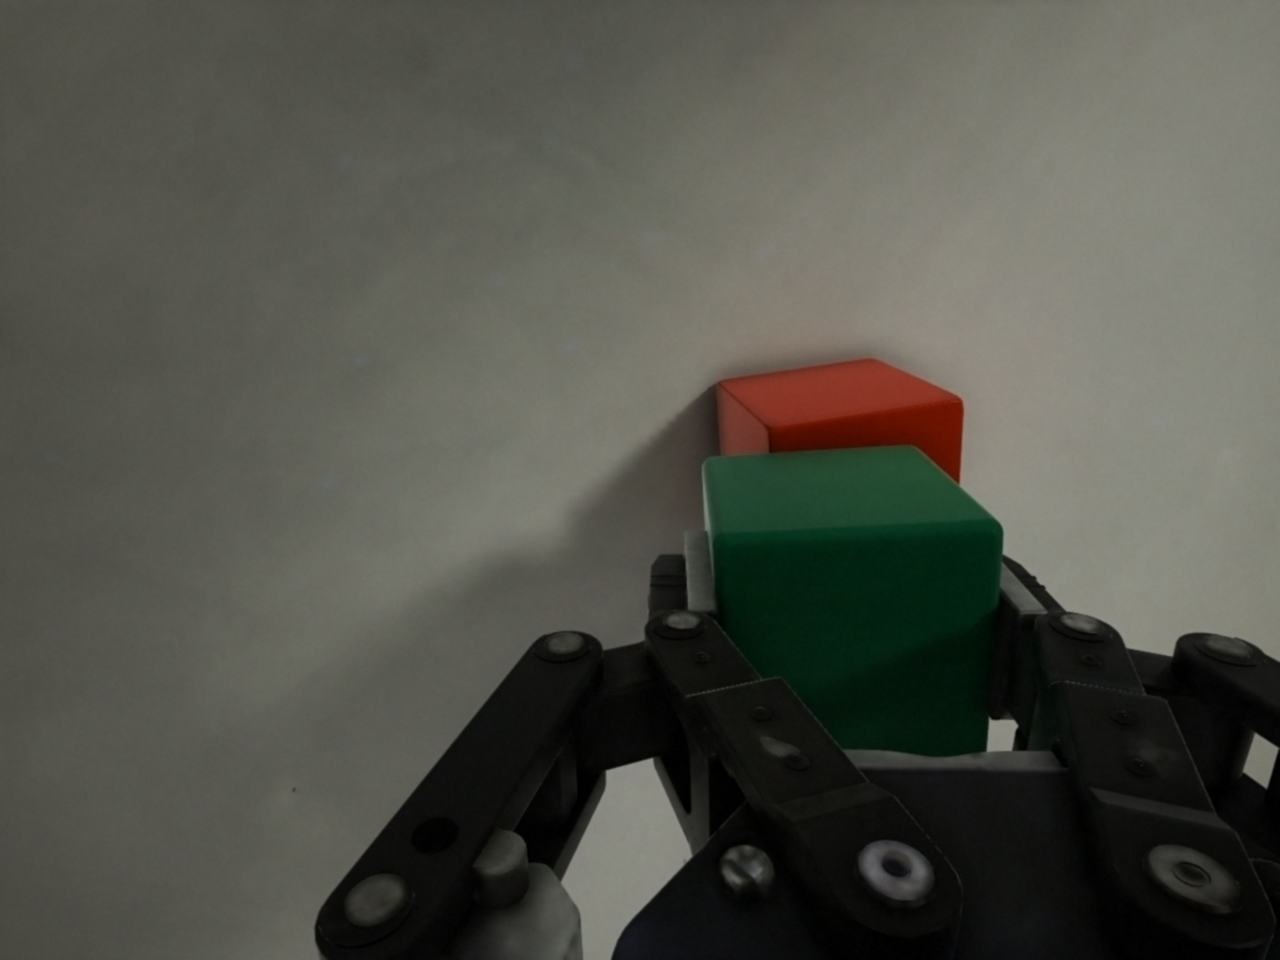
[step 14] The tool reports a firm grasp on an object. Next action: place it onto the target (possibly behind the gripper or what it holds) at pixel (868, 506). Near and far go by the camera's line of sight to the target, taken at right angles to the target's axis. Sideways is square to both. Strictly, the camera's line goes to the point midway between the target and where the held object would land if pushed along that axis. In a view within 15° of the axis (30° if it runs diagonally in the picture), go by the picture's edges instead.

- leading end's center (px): (808,549)
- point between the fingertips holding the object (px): (819,566)
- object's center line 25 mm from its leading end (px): (828,597)
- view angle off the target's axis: 34°
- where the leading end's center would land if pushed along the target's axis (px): (799,539)
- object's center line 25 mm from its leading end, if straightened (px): (851,601)
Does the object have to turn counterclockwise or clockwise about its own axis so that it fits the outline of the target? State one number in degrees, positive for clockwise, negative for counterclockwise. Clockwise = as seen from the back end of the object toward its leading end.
-2
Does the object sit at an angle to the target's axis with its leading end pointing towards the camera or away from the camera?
away
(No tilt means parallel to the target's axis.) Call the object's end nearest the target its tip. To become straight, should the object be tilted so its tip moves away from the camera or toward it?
It should be tilted so its tip moves toward the camera.
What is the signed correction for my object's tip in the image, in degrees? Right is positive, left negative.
-6°
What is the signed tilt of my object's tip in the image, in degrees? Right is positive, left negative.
6°
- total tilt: 12°
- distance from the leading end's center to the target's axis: 18.6 mm
